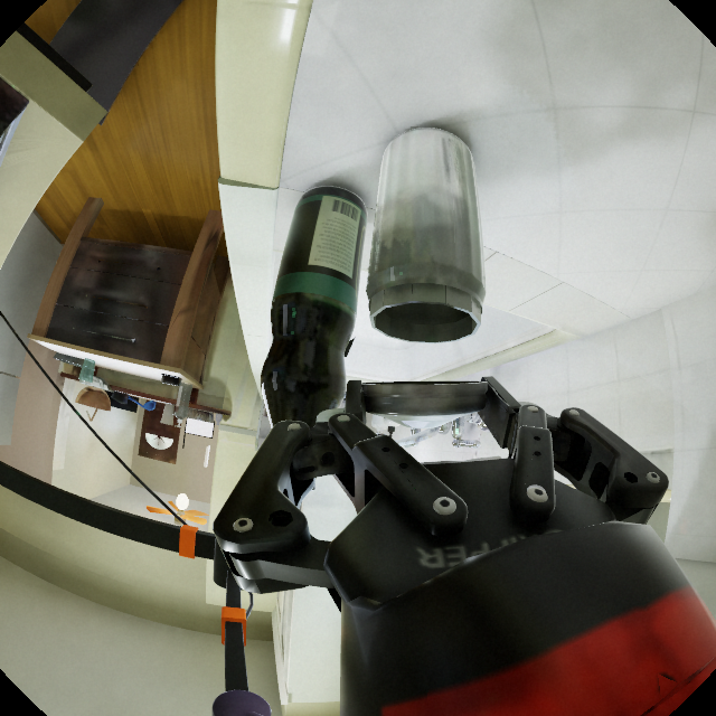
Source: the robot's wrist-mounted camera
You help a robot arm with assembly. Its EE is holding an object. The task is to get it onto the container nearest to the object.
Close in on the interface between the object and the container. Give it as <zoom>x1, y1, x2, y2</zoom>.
<zoom>320, 250, 550, 480</zoom>
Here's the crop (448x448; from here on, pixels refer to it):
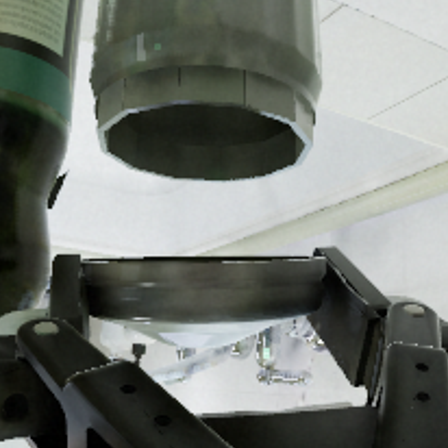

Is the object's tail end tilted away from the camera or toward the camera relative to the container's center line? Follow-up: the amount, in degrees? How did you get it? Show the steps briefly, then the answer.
If it were straight, the object would be seen about 78° from end-on
It's seen about 91° from end-on
Its tail end leans 91 - 78 = 13° away from the camera, so its leading end points toward the camera
Answer: 13 degrees away

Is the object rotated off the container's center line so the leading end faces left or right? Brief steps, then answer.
Leading end at (198, 258)
20 mm back along its center line: (198, 332)
If it were straight, that would be at (192, 333)
The difference has a component of 6.1 px right
At about 3.75 px/mm, that's 6.1 / 3.75 = 1.6 mm
Its tail end leans asin(1.6 / 20) = 5° that way, so its leading end points left
Answer: left

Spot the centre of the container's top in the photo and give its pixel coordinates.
(203, 149)

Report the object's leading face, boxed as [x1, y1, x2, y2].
[72, 255, 325, 263]

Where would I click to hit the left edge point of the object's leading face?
(73, 259)

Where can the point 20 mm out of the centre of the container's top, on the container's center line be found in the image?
(199, 217)

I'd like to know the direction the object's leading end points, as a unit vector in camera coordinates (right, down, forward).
[-0.01, -1.00, 0.05]

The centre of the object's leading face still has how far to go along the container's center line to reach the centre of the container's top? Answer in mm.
31.3 mm

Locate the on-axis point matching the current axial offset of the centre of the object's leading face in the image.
(196, 258)

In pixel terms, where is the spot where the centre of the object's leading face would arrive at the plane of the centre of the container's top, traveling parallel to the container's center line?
(205, 149)
